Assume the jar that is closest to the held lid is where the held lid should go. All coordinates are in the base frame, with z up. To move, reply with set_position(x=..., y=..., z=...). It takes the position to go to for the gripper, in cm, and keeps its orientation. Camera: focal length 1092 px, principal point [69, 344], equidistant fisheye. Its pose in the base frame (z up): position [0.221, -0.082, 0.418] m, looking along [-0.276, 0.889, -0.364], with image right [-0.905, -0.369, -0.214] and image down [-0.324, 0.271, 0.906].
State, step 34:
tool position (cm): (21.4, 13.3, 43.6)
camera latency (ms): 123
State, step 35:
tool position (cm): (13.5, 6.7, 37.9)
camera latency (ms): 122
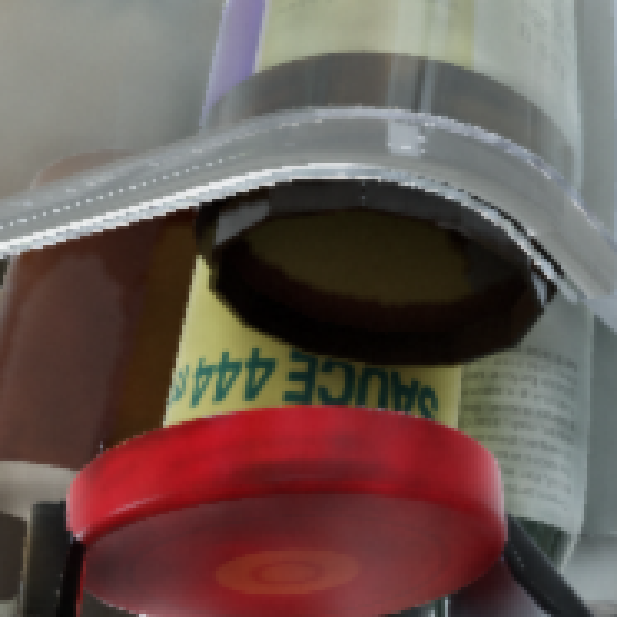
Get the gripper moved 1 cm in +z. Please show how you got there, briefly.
Now at (13.5, 6.7, 37.9)
Move by (0.0, 0.0, 1.0)
x: 13.5 + 0.0 = 13.5
y: 6.7 + 0.0 = 6.7
z: 37.9 + 1.0 = 38.9
=> set_position(x=13.5, y=6.7, z=38.9)

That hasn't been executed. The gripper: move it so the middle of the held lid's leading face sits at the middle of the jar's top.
set_position(x=12.2, y=6.9, z=34.0)
